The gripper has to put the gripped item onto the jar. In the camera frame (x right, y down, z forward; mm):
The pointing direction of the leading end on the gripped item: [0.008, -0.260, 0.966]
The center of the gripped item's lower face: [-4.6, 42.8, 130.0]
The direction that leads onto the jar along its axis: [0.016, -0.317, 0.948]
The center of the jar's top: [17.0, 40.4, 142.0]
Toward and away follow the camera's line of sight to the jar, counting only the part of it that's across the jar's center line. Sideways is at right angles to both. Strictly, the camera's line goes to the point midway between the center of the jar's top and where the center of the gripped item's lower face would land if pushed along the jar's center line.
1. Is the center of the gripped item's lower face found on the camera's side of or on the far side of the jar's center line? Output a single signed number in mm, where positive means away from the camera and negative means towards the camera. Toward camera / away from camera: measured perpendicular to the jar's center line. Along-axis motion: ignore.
-2.7
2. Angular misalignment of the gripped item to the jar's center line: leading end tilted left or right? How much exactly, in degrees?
left, 1°
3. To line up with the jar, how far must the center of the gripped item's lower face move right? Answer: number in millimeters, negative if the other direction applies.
+21.3
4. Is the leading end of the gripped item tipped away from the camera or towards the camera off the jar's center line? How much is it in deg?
away, 3°
